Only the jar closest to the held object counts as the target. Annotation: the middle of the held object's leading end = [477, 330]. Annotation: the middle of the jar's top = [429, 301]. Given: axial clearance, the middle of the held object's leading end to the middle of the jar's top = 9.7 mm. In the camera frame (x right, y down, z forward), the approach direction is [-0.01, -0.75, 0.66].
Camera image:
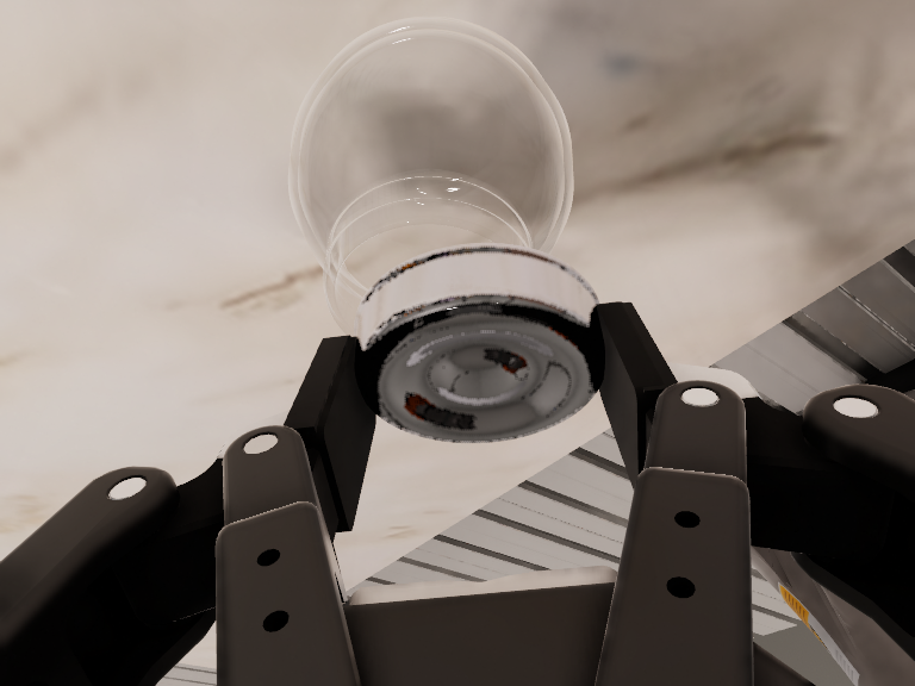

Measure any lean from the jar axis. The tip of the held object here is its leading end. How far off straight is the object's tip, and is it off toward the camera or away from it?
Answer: 4°, toward the camera
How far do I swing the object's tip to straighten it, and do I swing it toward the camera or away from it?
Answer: 4°, away from the camera
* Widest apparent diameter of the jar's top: 208 px
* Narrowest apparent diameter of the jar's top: 147 px
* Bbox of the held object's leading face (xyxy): [354, 241, 600, 396]
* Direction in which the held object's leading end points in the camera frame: [-0.04, -0.79, 0.61]
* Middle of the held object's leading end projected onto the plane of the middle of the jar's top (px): [476, 298]
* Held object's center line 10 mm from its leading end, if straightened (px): [479, 366]
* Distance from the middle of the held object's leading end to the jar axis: 10.5 mm
